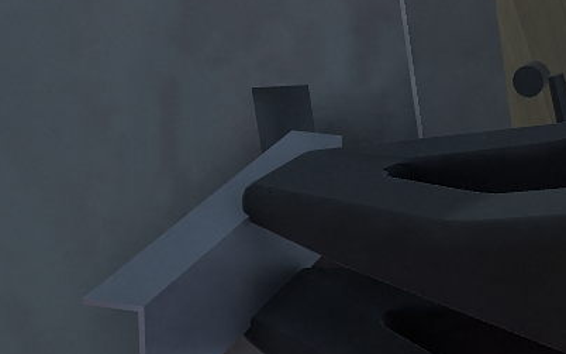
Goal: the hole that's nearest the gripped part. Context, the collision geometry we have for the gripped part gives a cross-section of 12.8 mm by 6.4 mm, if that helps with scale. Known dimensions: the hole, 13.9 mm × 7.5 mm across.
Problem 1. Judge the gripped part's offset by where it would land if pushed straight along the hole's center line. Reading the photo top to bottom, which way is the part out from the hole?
Toward the bottom

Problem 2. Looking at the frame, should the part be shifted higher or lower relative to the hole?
Higher

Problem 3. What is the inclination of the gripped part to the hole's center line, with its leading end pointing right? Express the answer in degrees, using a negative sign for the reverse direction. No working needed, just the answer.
1

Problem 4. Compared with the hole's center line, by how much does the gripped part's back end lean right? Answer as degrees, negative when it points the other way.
-1

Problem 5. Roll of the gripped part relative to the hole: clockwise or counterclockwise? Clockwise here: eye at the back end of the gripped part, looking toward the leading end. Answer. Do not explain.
Clockwise

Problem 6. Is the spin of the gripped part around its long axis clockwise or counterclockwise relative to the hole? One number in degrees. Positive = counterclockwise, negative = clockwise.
-8

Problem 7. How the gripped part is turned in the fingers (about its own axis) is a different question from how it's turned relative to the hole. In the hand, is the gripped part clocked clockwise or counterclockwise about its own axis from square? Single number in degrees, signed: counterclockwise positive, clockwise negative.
1
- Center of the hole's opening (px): (288, 139)
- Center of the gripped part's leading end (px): (317, 182)
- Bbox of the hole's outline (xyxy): [251, 84, 324, 194]
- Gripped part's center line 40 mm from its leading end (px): (167, 317)
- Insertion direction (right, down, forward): [0.19, -0.22, 0.96]
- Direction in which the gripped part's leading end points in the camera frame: [0.21, -0.22, 0.95]
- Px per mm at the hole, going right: 7.6
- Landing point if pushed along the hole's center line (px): (329, 171)
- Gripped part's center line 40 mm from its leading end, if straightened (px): (175, 318)
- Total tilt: 1°
